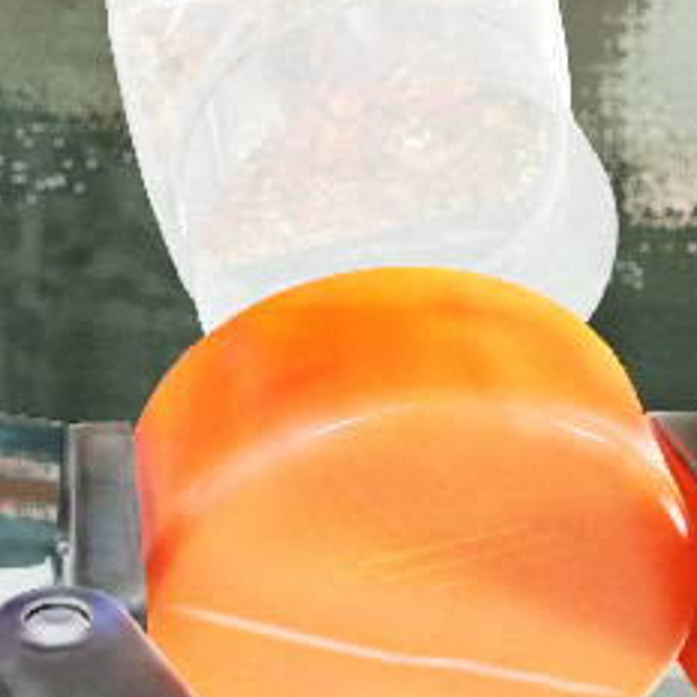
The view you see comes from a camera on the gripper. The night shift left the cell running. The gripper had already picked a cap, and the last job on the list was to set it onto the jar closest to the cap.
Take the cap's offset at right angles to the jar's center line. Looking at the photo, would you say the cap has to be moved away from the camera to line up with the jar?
No
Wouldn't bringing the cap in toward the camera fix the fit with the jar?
Yes
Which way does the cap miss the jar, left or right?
left
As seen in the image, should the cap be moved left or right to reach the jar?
Right
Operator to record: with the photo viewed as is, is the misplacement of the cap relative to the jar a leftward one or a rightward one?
Leftward
